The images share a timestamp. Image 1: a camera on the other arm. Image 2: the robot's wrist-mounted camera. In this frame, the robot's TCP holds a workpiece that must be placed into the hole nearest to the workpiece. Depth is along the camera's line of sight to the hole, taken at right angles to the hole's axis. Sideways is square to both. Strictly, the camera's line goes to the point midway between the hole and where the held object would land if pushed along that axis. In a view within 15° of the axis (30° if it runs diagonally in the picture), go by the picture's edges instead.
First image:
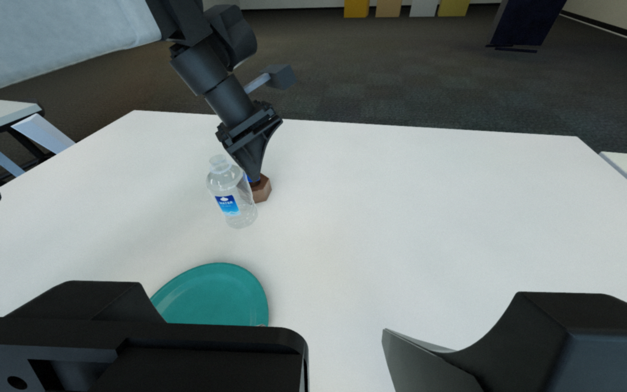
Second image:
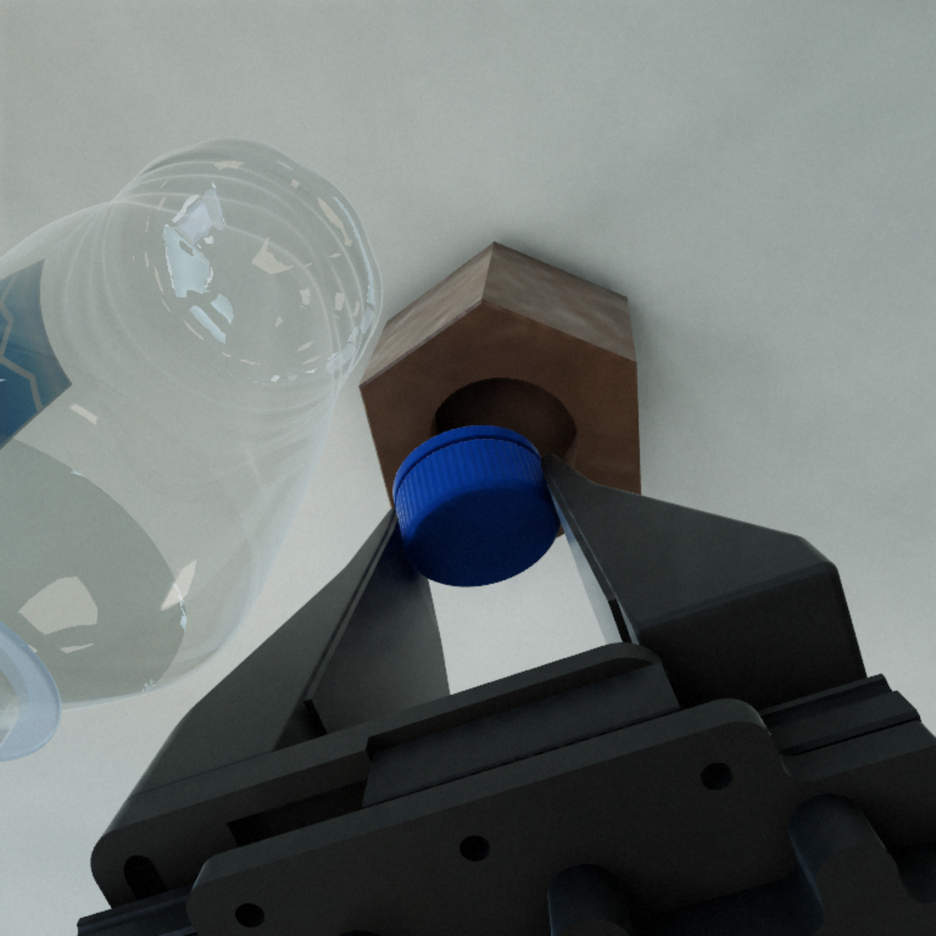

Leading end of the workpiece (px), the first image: (251, 178)
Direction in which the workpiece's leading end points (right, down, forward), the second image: [-0.19, -0.69, 0.70]
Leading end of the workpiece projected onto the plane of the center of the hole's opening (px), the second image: (474, 446)
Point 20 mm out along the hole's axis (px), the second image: (496, 502)
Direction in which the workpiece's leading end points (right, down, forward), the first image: [-0.06, 0.89, 0.45]
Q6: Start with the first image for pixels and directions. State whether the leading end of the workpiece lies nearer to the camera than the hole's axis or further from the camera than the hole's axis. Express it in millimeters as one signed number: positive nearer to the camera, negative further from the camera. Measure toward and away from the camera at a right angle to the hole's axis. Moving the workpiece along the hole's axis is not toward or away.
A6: 6.1
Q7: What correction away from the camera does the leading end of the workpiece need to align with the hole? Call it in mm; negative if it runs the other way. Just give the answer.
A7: 6.1
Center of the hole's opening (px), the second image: (503, 443)
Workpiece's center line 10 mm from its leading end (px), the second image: (478, 519)
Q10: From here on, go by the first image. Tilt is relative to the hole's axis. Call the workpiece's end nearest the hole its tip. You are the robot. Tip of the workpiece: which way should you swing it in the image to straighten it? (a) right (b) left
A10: a
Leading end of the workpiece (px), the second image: (468, 482)
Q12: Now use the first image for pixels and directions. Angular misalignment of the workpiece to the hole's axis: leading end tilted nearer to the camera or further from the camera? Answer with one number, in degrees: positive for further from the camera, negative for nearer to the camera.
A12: -15
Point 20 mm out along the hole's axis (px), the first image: (250, 174)
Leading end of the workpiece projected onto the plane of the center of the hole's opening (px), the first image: (253, 183)
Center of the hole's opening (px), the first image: (252, 181)
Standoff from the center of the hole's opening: 12.7 mm
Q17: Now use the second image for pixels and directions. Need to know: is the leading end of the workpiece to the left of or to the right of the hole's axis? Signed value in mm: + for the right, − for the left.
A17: -5.8
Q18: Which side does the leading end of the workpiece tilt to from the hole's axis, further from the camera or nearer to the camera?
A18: Nearer
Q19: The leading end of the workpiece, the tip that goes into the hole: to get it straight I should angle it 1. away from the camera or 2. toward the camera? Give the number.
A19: 1
